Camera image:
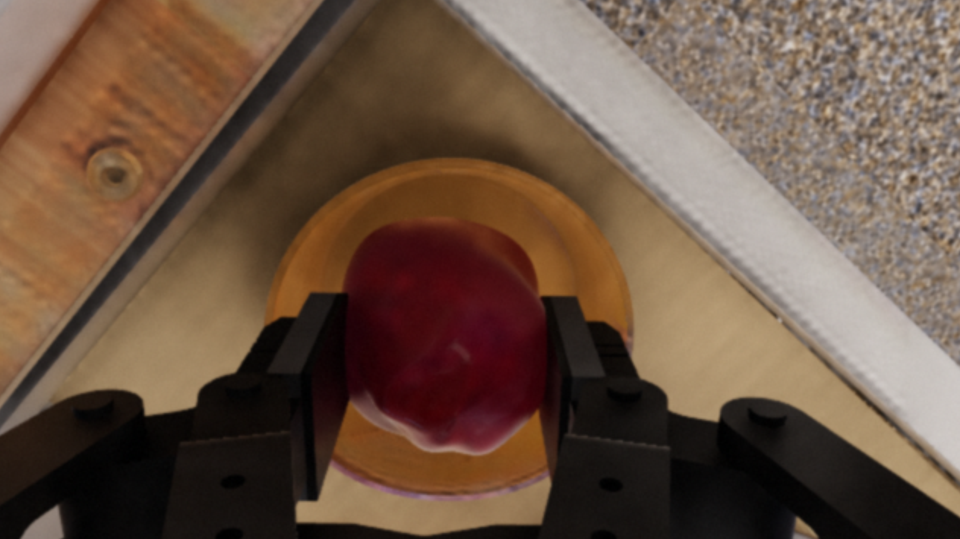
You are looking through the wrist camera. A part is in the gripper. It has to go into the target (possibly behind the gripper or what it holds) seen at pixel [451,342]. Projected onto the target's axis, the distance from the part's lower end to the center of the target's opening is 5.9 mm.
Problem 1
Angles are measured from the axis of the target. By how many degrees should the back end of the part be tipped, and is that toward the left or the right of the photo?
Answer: 5°, toward the left.
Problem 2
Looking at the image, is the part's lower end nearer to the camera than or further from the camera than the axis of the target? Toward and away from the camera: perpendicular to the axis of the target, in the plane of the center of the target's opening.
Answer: Nearer
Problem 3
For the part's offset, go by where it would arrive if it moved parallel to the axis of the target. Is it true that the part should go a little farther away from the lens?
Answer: Yes
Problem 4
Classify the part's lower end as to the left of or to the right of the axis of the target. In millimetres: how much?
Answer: 2.3 mm left
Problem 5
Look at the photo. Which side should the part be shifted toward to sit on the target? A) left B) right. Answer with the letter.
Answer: B
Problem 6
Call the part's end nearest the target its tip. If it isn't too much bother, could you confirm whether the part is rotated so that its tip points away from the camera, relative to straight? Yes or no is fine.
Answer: No
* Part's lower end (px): (438, 302)
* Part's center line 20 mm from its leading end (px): (449, 347)
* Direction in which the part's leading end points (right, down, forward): [-0.16, -0.38, 0.91]
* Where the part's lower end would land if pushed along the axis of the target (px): (438, 293)
